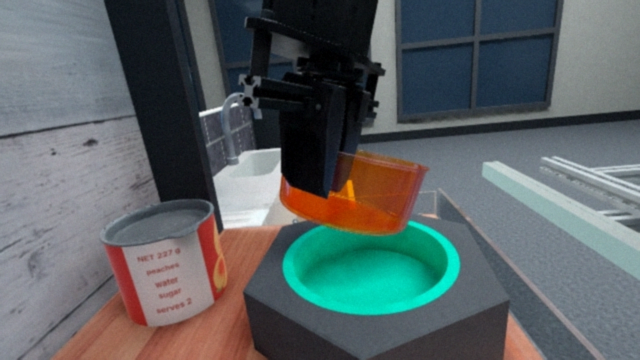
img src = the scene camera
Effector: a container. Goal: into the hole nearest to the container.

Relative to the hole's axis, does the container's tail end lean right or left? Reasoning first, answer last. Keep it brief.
Leading end at [341, 213]
30 mm back along its center line: [352, 165]
If it were straight, that would be at [337, 166]
The difference has a component of 14.8 px right
At about 1.69 px/mm, that's 14.8 / 1.69 = 8.8 mm
Its tail end leans asin(8.8 / 30) = 17° that way, so its leading end points left
So: Right

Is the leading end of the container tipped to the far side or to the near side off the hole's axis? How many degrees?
Near side, 10 degrees

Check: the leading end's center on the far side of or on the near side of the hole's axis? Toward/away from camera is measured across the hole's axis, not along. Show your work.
Leading end at [341, 213], hole at [367, 252]
Gap along the axis ≈ 13.8 mm
Pushed straight in, it lands at [343, 233]
Its miss has a component of 20.8 px to the far side
Scale that way ≈ 0.86 px/mm
Offset = 20.8 / 0.86 = 24.2 mm
So: Far side
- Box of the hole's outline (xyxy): [292, 219, 447, 305]
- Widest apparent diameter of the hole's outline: 155 px
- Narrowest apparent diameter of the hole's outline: 86 px
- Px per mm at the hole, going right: 1.8
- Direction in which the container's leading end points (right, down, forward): [-0.21, 0.97, 0.16]
